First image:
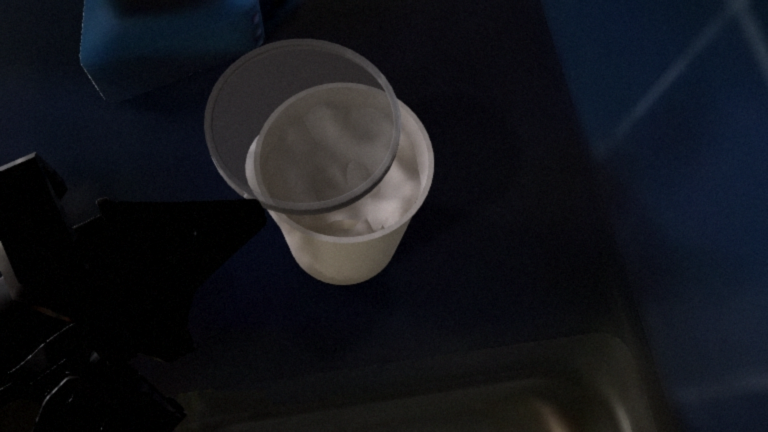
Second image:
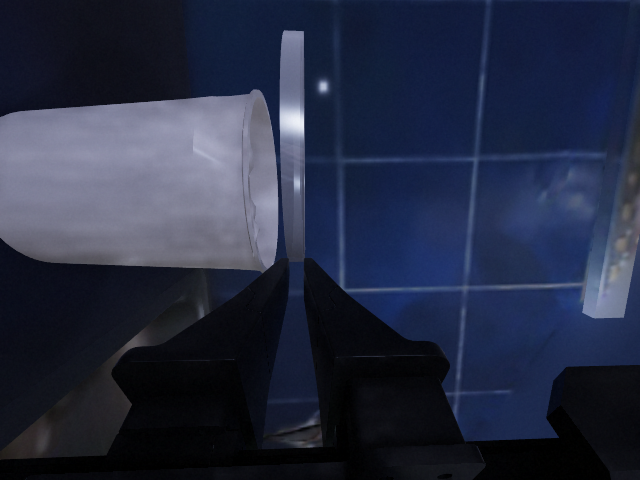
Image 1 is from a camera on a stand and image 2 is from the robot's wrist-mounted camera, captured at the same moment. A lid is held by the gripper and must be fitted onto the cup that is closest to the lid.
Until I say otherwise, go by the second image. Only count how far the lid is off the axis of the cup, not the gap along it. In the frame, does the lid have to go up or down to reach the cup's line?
It has to go down in the frame.
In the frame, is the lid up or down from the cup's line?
It's up from the line in the frame.
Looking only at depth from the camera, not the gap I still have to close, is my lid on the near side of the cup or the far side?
It's on the near side.
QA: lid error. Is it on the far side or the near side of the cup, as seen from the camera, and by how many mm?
Near side, 21.7 mm
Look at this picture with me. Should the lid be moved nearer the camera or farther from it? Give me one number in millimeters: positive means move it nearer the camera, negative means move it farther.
-21.7 mm
